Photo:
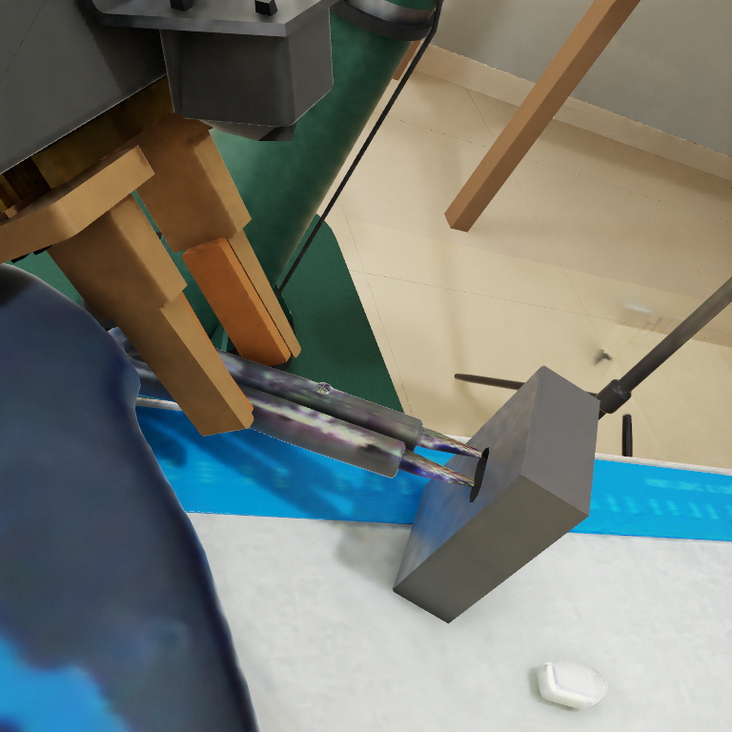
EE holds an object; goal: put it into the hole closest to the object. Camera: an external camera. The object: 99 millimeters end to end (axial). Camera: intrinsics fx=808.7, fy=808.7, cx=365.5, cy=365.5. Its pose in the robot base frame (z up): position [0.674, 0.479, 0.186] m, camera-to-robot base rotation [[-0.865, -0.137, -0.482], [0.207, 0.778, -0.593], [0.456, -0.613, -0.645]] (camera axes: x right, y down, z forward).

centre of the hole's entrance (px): [479, 474]
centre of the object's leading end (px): [478, 469]
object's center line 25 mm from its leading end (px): [379, 435]
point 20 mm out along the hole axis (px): [408, 431]
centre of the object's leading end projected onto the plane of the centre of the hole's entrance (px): [480, 470]

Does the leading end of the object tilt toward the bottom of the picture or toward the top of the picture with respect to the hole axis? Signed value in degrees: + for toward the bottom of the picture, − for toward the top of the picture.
-13

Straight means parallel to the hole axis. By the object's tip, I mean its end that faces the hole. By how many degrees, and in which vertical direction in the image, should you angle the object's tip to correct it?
13° down

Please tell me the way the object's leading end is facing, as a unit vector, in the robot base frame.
[-0.80, 0.51, 0.31]

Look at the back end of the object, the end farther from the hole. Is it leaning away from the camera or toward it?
Away

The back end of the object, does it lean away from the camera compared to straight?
Yes

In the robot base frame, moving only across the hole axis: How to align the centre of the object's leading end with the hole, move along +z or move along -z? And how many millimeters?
-z, 0.4 mm

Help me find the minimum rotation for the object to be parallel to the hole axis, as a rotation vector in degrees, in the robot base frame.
[-9, -15, 1]

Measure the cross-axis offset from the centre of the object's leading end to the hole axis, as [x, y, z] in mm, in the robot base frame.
[0.4, 0.7, -0.4]
